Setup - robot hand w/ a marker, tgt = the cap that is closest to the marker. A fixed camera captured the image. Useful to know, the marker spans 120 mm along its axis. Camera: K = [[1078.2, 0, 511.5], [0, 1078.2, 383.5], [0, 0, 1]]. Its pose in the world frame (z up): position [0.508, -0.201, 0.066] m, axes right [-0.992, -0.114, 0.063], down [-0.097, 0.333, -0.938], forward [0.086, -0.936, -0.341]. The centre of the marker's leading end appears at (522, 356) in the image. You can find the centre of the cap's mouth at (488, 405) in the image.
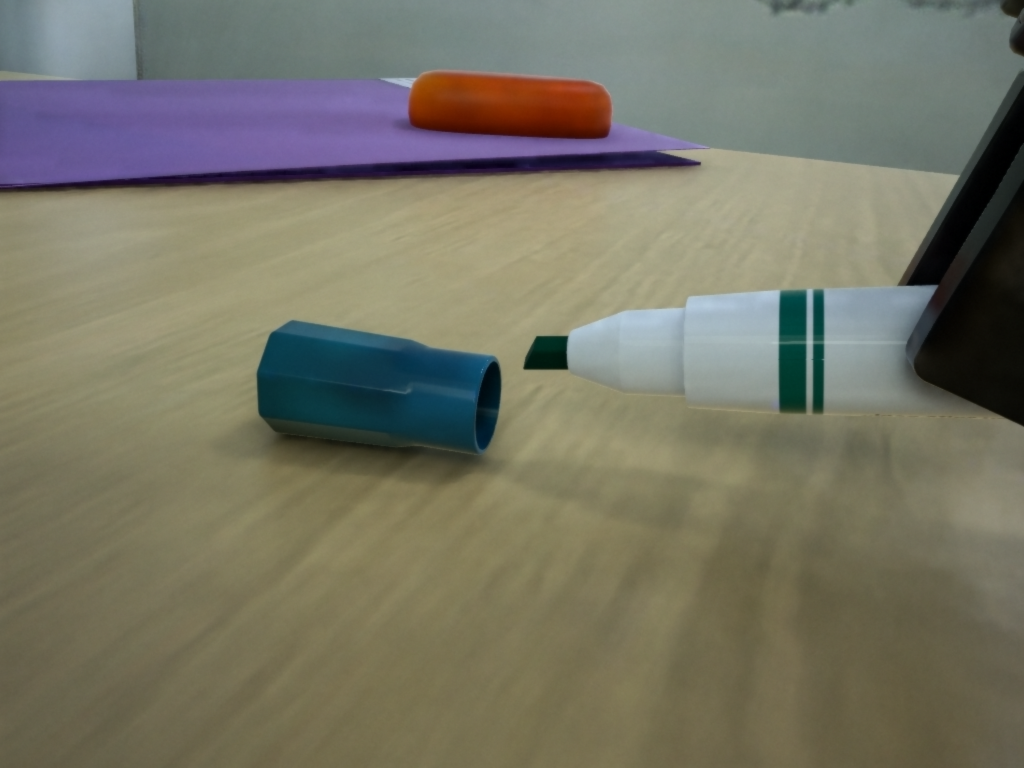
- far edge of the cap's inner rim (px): (499, 405)
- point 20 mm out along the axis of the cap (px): (624, 425)
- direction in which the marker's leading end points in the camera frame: [-0.96, 0.00, 0.26]
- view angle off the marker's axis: 75 deg
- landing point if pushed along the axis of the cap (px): (501, 354)
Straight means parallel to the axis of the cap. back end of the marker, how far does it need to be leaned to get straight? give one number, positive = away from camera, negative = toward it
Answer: +2°
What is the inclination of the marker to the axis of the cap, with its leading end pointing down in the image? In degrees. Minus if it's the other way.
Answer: 7
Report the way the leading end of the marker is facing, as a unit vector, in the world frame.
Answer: [0.98, -0.14, -0.15]
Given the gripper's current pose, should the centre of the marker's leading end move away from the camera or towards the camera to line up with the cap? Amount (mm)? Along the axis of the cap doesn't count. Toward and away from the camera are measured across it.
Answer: 3.3 mm towards
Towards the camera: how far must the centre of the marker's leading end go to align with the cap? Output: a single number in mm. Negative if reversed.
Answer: 3.3
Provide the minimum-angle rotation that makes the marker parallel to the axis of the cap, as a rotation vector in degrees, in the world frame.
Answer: [-1, -8, 0]
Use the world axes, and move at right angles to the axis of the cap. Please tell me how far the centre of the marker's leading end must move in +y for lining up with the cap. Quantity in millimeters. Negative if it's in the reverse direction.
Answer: 5.7
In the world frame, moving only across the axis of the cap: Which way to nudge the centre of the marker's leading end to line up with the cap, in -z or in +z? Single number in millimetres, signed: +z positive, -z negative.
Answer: -6.1
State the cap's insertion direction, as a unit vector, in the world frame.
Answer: [0.99, -0.15, -0.01]
